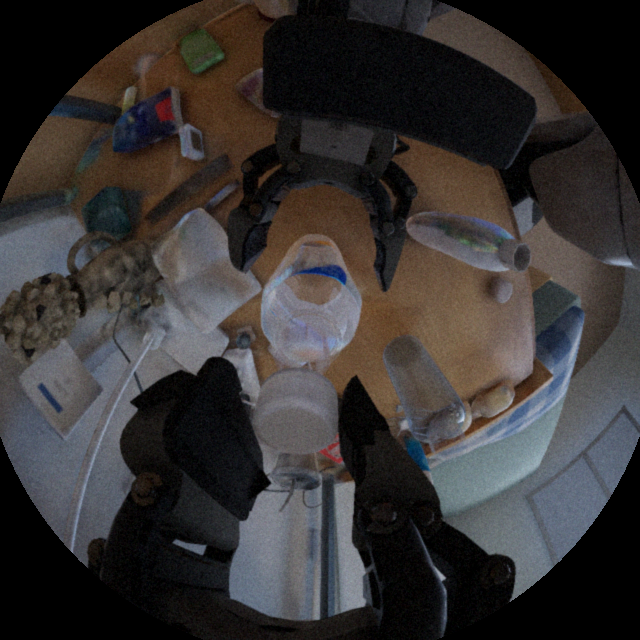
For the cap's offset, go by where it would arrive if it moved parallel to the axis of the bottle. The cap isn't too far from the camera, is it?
Yes, it is.

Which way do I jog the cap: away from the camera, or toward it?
toward

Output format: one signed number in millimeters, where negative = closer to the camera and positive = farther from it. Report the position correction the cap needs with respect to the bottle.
-6

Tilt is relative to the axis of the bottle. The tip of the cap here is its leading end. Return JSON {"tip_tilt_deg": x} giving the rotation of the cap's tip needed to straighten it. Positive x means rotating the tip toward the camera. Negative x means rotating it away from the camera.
{"tip_tilt_deg": 4}

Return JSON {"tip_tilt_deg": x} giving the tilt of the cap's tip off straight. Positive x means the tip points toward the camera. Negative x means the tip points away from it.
{"tip_tilt_deg": -4}
